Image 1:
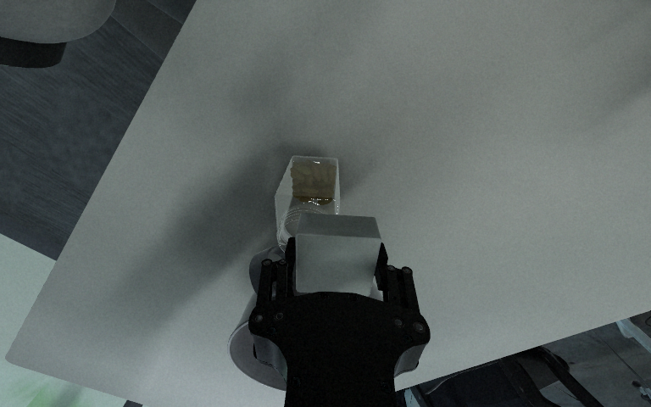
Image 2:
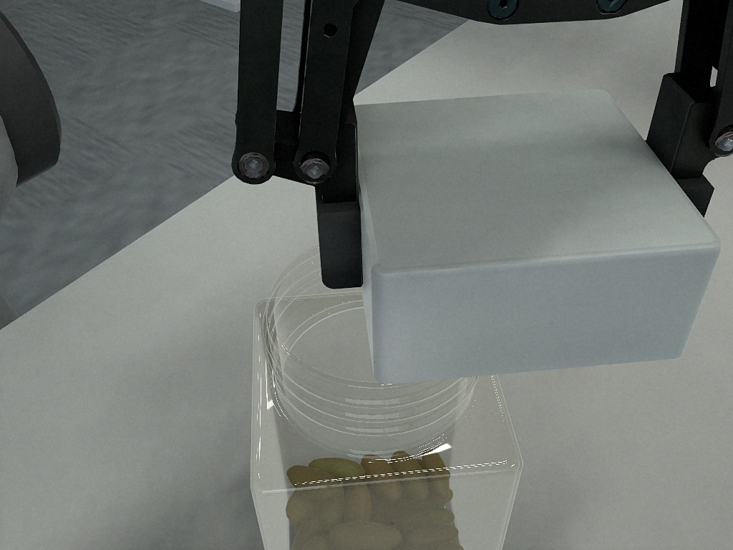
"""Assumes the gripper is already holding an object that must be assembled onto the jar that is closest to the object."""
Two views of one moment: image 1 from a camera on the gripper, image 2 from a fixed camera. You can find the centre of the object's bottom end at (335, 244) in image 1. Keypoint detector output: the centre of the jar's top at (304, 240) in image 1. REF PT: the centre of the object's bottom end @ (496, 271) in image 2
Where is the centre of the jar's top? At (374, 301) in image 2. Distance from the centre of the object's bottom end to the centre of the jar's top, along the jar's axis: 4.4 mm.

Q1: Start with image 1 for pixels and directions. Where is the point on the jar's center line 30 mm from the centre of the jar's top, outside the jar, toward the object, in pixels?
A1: (299, 268)
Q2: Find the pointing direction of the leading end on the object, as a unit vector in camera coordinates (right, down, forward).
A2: [0.03, -0.49, 0.87]
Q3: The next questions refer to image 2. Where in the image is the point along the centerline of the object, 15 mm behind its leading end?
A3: (503, 212)
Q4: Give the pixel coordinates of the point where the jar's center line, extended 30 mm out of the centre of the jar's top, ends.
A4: (373, 184)
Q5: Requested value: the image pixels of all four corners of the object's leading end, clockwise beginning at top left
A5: (349, 203), (585, 186), (687, 358), (374, 386)
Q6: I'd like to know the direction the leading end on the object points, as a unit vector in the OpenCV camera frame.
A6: [0.02, 0.76, 0.65]
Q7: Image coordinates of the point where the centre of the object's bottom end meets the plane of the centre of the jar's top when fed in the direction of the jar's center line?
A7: (494, 286)
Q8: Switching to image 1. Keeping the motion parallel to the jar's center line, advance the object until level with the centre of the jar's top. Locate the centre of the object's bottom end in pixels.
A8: (335, 240)
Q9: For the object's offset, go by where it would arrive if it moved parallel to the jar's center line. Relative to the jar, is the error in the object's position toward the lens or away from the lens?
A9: Toward the lens
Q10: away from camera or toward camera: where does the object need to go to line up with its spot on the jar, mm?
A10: away from camera, 2.3 mm
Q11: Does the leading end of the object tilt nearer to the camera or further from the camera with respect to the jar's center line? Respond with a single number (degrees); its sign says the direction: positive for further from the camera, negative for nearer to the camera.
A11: 2.6
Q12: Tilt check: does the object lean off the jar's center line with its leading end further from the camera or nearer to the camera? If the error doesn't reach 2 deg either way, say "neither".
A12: Further
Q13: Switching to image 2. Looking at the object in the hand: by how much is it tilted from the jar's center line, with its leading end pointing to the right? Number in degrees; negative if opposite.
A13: 0.9
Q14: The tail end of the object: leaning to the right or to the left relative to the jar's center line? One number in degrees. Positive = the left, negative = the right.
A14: 0.9
